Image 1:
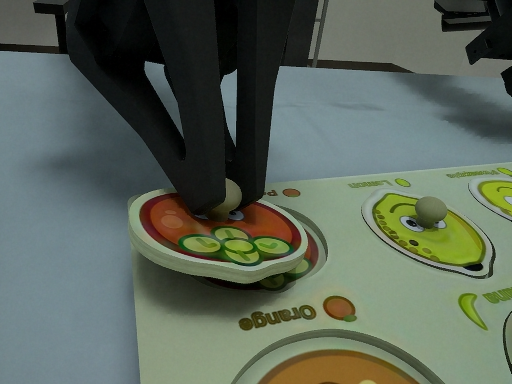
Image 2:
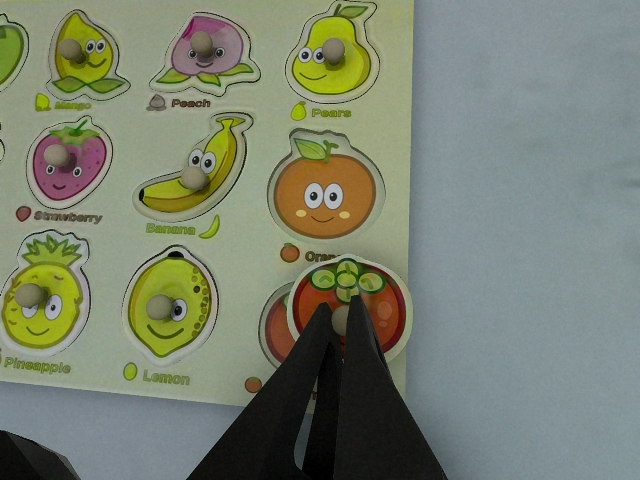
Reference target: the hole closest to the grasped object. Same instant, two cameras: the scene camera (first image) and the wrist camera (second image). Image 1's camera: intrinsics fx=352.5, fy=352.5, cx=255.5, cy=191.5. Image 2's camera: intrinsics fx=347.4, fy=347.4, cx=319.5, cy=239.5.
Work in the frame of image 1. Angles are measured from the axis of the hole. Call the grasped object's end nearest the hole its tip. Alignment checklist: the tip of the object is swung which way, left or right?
left
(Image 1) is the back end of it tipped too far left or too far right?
right
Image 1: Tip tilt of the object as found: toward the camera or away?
As found, the tip is tilted 10.3° toward the camera.
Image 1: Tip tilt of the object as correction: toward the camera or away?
As correction, the tip should be tilted 10.3° away from the camera.
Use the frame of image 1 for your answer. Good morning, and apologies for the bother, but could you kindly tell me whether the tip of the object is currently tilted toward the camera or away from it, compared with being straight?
Toward
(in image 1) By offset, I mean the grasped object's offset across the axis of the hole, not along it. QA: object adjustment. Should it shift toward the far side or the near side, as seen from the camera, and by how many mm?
Far side, 14.4 mm
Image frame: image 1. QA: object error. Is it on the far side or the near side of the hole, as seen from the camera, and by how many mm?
Near side, 14.4 mm
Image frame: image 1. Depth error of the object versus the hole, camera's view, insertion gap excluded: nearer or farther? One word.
nearer
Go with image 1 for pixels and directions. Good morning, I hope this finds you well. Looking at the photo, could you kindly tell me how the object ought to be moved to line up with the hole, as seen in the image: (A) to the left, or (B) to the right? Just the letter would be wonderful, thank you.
B
